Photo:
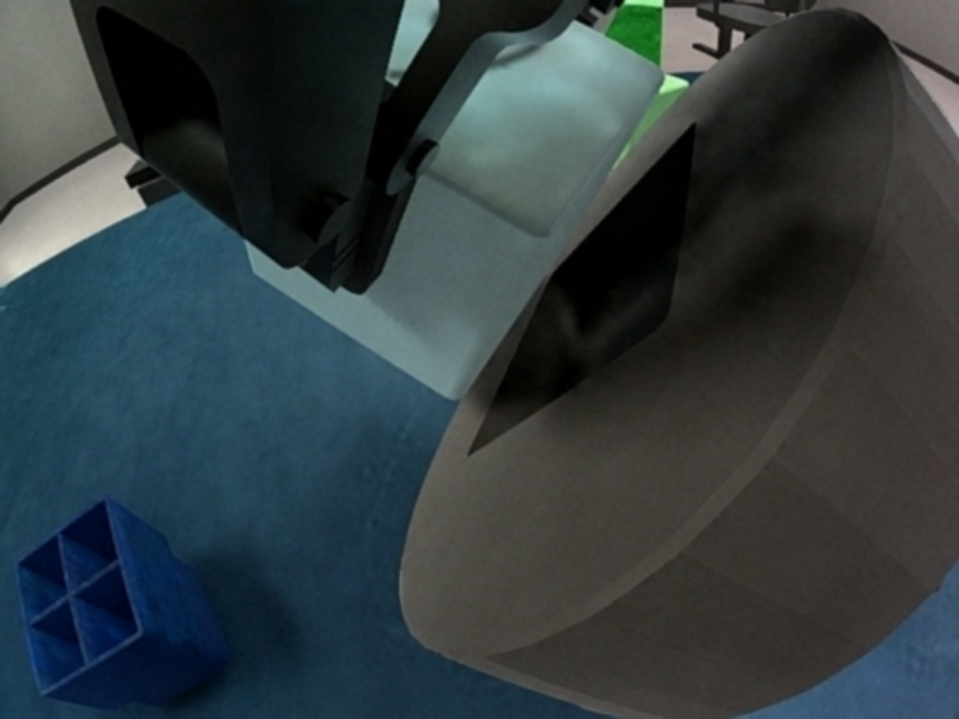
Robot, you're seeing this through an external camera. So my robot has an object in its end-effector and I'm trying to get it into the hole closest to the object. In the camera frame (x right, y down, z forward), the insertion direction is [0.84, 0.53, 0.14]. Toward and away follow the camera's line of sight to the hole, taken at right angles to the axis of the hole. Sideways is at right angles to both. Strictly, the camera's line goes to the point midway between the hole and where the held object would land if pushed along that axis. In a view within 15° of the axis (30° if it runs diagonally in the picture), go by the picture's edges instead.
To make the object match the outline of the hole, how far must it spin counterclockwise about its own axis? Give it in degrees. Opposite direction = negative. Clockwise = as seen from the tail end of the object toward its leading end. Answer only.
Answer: 6.8
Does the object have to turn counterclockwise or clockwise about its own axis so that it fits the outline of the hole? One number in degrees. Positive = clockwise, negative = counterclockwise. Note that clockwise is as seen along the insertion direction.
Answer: -6.8
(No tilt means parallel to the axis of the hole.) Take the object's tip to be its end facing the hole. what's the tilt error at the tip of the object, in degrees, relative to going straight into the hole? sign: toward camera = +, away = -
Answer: +10.2°
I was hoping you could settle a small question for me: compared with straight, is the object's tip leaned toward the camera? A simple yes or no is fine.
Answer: Yes
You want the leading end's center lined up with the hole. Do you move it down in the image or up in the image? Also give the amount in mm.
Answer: 6.0 mm down
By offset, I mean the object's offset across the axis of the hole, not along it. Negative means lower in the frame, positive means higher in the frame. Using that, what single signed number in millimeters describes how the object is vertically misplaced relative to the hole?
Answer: +6.0 mm
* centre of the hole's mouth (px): (584,287)
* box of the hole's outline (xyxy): [464, 118, 696, 458]
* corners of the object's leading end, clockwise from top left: (670,72), (568,242), (458,405), (551,237)
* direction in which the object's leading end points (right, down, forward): [0.84, 0.55, -0.04]
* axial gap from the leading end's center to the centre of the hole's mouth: 10.2 mm
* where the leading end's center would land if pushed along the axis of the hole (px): (598,266)
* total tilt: 10.4 degrees
